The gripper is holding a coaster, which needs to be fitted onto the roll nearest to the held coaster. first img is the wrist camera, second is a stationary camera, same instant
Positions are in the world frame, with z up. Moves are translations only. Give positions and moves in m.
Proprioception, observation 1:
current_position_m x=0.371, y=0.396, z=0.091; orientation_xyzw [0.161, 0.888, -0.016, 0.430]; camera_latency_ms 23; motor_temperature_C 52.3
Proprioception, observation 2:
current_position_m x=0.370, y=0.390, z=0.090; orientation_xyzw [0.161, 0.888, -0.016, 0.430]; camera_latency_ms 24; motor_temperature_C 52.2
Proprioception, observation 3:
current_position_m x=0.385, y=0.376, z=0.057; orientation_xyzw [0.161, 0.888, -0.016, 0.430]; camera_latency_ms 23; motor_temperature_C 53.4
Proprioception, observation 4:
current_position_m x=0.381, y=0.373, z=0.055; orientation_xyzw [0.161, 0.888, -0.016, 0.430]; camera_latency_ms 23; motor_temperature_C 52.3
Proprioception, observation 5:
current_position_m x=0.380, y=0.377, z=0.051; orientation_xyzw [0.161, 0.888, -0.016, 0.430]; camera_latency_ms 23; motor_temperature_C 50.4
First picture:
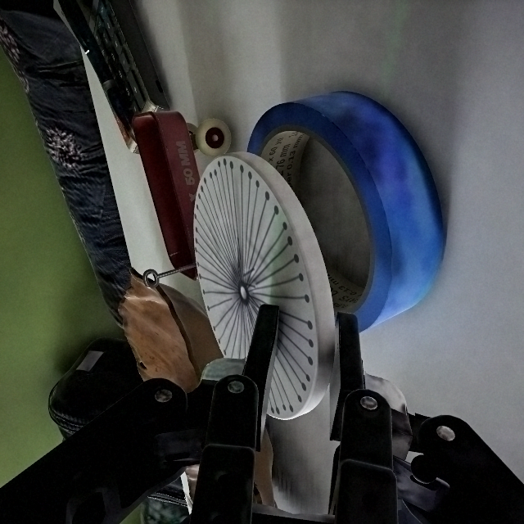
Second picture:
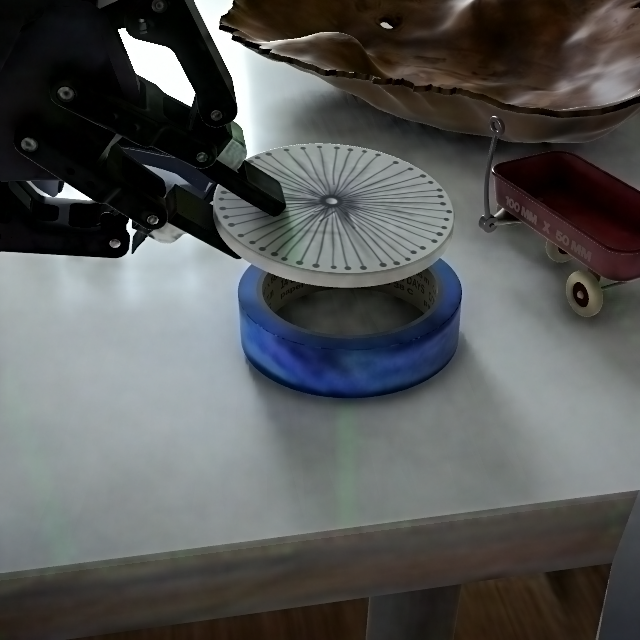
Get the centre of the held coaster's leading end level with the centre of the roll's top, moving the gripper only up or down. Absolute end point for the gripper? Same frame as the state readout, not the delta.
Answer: x=0.380, y=0.377, z=0.026

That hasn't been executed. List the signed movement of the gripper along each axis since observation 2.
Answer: x=0.010, y=-0.013, z=-0.039
